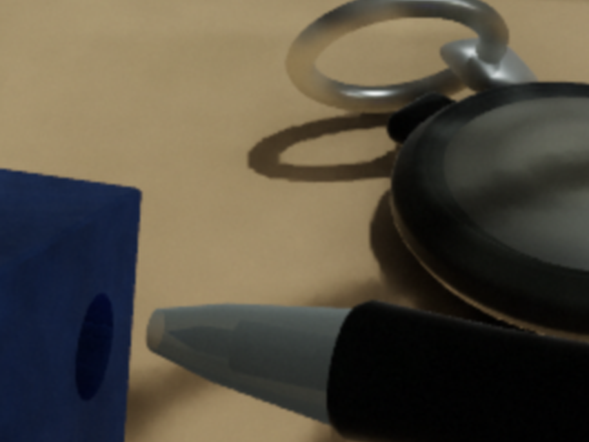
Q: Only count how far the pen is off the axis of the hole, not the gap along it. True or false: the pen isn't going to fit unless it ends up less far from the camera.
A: True

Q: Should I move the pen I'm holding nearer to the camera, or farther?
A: I should move it nearer.

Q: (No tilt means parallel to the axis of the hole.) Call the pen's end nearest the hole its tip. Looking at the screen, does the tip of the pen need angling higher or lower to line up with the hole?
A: Lower

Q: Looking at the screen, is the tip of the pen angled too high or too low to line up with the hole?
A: Too high

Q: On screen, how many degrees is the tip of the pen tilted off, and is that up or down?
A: 2°, up

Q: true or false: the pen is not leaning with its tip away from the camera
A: false

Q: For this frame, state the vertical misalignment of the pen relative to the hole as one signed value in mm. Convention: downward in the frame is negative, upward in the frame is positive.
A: +2.2 mm

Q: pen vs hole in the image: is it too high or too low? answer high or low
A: high
